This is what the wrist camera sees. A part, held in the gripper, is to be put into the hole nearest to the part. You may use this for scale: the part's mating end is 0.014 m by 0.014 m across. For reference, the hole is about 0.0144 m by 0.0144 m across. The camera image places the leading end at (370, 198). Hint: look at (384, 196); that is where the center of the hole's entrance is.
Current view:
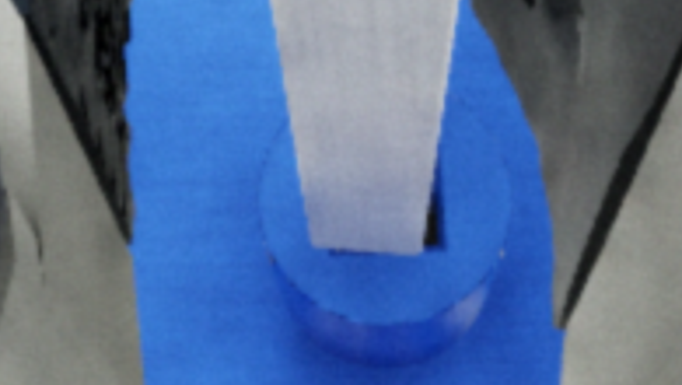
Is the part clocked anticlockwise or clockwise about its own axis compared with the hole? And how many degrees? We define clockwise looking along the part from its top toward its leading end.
7 degrees clockwise
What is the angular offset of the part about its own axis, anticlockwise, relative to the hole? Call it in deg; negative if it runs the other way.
-7
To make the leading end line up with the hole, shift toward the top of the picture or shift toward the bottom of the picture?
Up
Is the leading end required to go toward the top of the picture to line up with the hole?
Yes
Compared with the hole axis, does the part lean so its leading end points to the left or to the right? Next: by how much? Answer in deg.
0 degrees
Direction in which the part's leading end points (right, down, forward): [0.03, 0.35, 0.94]
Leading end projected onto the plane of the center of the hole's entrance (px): (370, 231)
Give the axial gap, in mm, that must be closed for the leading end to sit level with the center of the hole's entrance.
Unclear from nearly end-on: probably 0 to 21 mm. A look from the side would settle it.
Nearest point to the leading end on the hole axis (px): (385, 160)
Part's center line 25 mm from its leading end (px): (369, 141)
